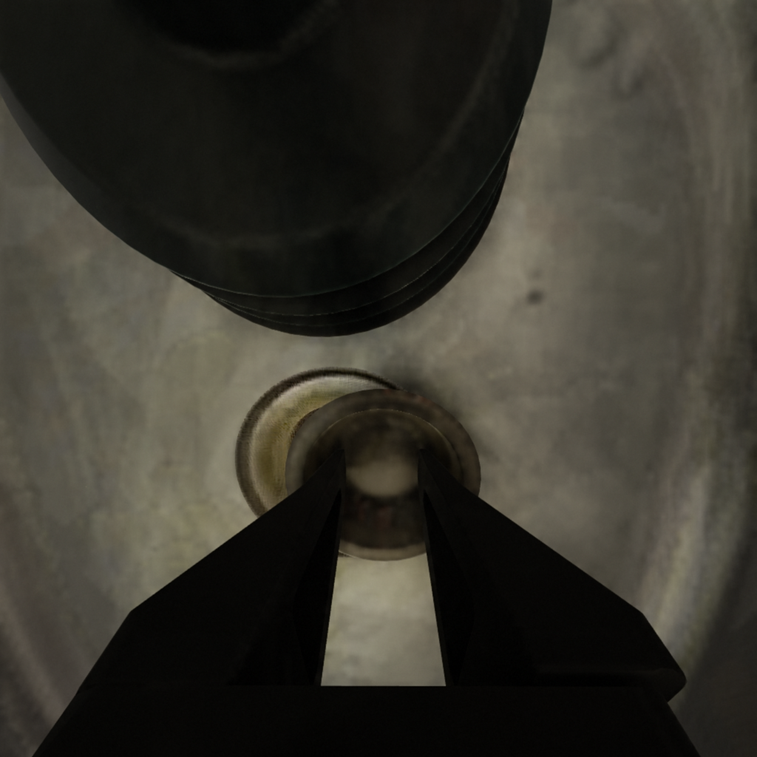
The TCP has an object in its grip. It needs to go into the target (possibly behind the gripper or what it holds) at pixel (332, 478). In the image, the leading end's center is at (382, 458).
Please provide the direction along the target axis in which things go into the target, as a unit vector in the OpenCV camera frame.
[0.02, -0.22, 0.98]

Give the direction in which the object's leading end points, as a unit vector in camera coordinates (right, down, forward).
[0.03, -0.25, 0.97]

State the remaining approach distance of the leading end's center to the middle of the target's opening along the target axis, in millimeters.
3 mm

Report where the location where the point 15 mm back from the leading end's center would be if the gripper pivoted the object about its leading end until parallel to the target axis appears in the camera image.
(382, 478)

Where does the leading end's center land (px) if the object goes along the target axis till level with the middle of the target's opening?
(382, 454)

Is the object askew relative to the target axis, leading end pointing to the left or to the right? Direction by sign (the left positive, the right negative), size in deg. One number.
0

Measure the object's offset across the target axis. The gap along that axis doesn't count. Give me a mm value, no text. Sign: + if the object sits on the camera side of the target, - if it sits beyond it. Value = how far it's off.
15
